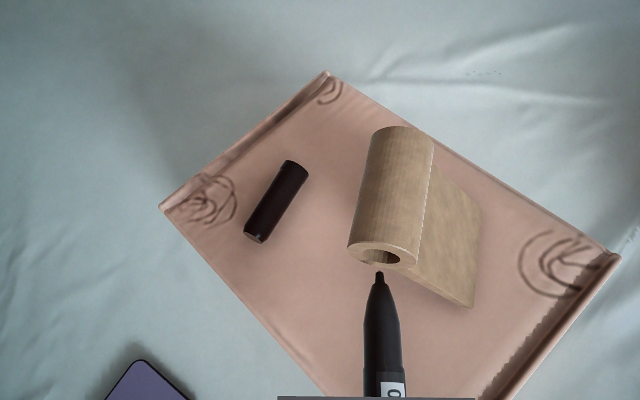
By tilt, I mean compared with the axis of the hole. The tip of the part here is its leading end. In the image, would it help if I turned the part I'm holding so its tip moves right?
Yes
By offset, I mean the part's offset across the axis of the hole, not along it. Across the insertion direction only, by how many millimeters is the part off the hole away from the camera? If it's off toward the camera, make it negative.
+6.7 mm
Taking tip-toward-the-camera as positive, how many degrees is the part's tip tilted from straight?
-4 degrees
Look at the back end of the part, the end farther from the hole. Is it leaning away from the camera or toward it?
Toward it
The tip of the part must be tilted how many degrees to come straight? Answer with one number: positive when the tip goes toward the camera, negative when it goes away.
+4°
